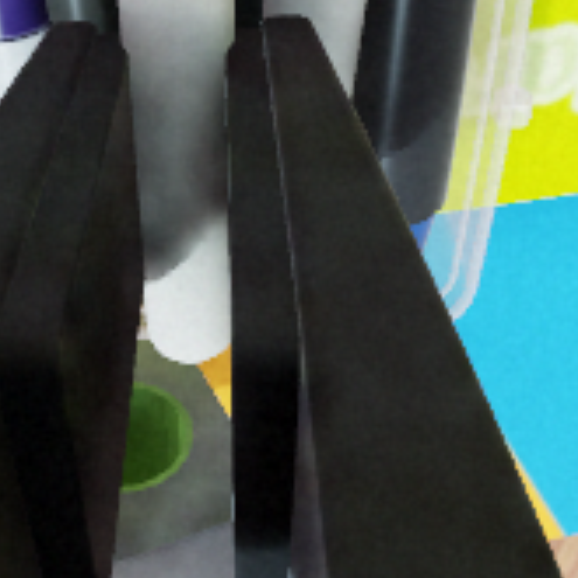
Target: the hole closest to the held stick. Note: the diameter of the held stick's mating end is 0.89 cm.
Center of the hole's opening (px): (122, 434)
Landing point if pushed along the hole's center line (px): (196, 432)
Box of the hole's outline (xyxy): [60, 387, 185, 486]
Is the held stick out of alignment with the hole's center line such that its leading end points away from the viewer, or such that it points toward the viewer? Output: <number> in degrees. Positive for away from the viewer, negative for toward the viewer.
-7
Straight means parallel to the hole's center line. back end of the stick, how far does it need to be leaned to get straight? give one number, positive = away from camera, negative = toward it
-7°
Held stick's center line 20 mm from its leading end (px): (183, 157)
